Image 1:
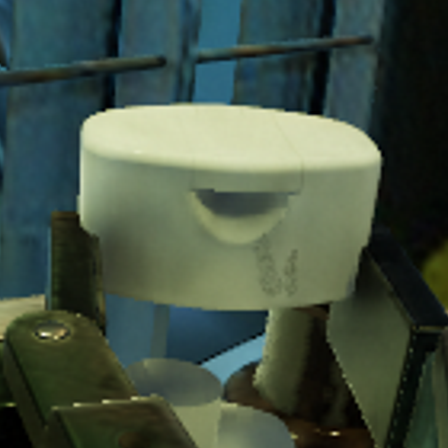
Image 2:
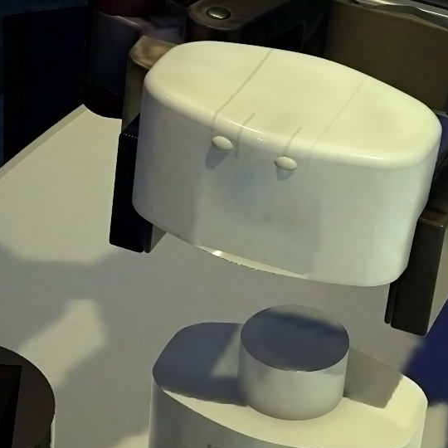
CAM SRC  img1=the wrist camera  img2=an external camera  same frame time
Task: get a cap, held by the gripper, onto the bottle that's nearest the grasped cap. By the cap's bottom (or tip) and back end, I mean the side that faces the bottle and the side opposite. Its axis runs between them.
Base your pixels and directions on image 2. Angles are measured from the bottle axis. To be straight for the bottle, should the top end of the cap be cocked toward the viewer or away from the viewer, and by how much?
Toward the viewer, 4°

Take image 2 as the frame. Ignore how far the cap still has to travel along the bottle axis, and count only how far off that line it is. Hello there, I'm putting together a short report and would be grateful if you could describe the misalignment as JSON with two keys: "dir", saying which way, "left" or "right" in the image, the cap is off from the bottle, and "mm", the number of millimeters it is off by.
{"dir": "left", "mm": 5.1}

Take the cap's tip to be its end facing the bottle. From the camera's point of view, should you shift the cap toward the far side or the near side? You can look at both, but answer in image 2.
The near side

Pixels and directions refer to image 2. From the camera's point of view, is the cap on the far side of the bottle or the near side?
The far side

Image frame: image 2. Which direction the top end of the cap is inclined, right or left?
It is inclined to the right.

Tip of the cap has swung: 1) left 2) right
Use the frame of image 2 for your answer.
1
